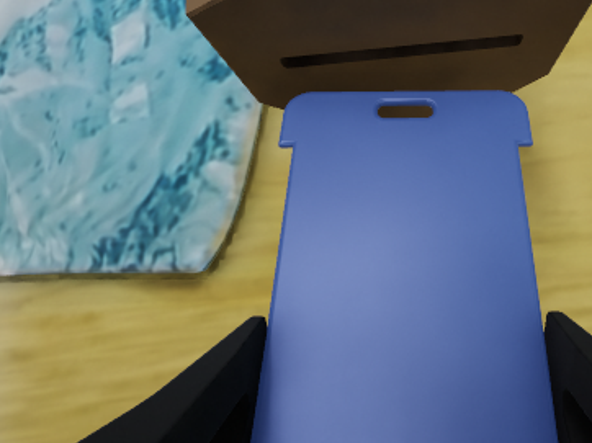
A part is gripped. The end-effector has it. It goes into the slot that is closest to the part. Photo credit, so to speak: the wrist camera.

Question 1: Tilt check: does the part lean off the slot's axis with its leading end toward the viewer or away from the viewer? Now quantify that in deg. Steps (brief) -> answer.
If it were straight, the part would be seen about 68° from end-on
It's seen about 53° from end-on
Its tail end leans 68 - 53 = 15° toward the viewer, so its leading end points away from the viewer
So: 15° away

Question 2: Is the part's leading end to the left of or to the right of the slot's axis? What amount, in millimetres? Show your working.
Leading end at (405, 92), slot at (401, 51)
Gap along the axis ≈ 14.3 mm
Pushed straight in, it lands at (400, 47)
Its miss has a component of 1.0 px to the left
Scale that way ≈ 3.39 px/mm
Offset = 1.0 / 3.39 = 0.3 mm
So: 0.3 mm left

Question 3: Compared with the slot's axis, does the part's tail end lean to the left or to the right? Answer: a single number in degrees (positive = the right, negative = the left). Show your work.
Leading end at (405, 92)
50 mm back along its center line: (404, 265)
If it were straight, that would be at (424, 274)
The difference has a component of 17.8 px to the left
At about 4.13 px/mm, that's 17.8 / 4.13 = 4.3 mm
Its tail end leans asin(4.3 / 50) = 5° that way, so its leading end points to the right
So: -5

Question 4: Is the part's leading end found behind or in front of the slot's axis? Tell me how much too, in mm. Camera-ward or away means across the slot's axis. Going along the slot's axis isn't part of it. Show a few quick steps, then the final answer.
Leading end at (405, 92), slot at (401, 51)
Gap along the axis ≈ 14.3 mm
Pushed straight in, it lands at (400, 47)
Its miss has a component of 4.4 px toward the viewer
Scale that way ≈ 1.55 px/mm
Offset = 4.4 / 1.55 = 2.8 mm
So: 2.8 mm in front
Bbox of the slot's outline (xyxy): [277, 34, 524, 68]
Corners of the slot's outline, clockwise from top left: (277, 58), (524, 34), (519, 45), (284, 68)
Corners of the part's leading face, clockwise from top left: (302, 90), (508, 88), (507, 94), (303, 95)
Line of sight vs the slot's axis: 63°
